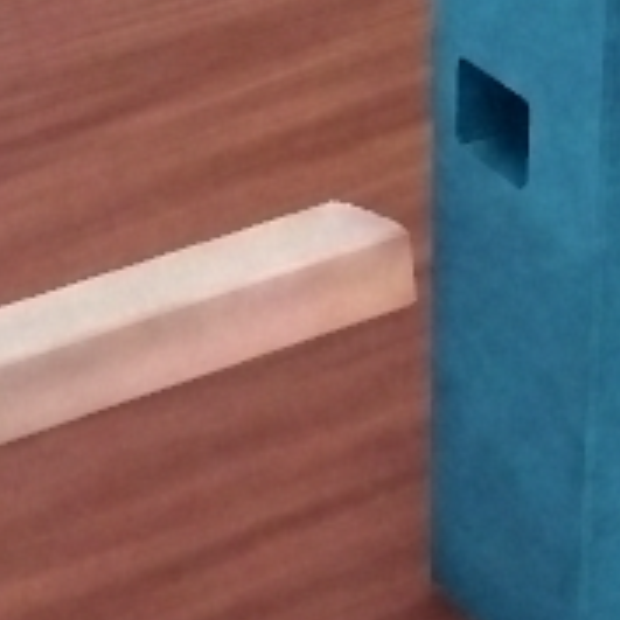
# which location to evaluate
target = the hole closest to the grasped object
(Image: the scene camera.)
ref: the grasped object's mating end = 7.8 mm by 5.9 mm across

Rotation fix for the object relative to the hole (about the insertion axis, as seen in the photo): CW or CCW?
CW
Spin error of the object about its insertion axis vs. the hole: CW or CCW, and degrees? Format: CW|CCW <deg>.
CCW 7
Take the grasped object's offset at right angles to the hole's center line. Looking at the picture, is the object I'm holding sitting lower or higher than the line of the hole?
lower
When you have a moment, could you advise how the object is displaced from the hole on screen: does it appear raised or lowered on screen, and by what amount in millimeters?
Lowered, 6 mm
